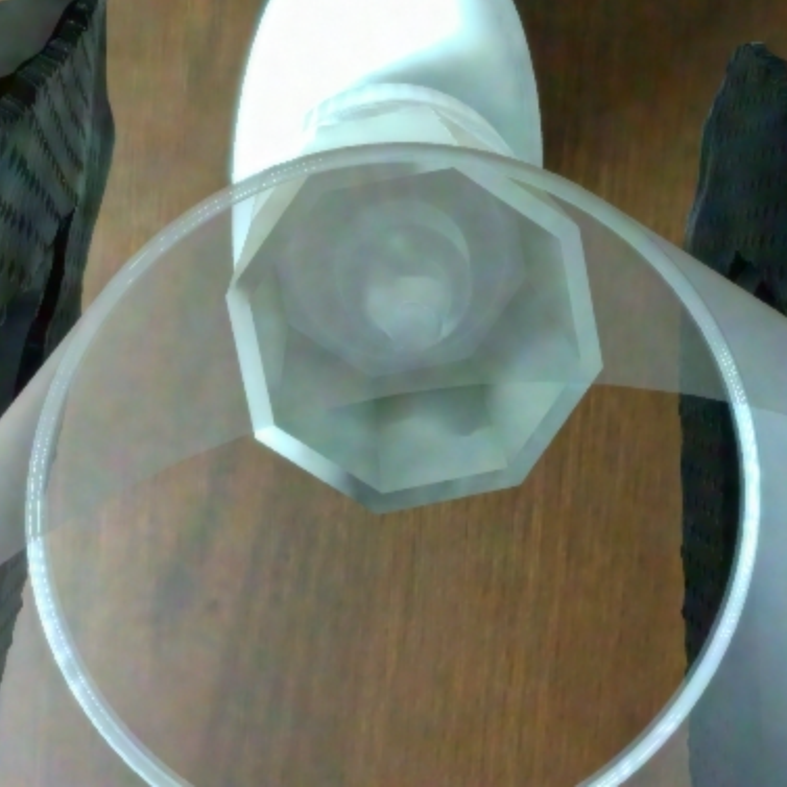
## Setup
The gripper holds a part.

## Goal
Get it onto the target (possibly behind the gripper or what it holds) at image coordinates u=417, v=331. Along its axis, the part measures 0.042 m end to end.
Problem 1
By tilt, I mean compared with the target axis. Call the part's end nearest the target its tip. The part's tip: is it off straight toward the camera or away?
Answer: Away, by 2.6°.

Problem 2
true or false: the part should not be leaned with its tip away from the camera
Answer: true

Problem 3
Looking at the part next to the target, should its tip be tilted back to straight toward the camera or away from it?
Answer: Its tip should be tilted back toward the camera.

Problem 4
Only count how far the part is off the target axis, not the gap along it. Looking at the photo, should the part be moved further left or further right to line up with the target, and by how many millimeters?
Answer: Further right, 2.3 mm

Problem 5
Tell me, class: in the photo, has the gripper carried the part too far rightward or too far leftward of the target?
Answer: It has carried it too far leftward.

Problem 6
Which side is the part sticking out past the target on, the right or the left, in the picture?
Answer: left

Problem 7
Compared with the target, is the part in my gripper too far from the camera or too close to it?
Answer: It's too close to the camera.

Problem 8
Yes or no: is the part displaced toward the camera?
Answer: Yes
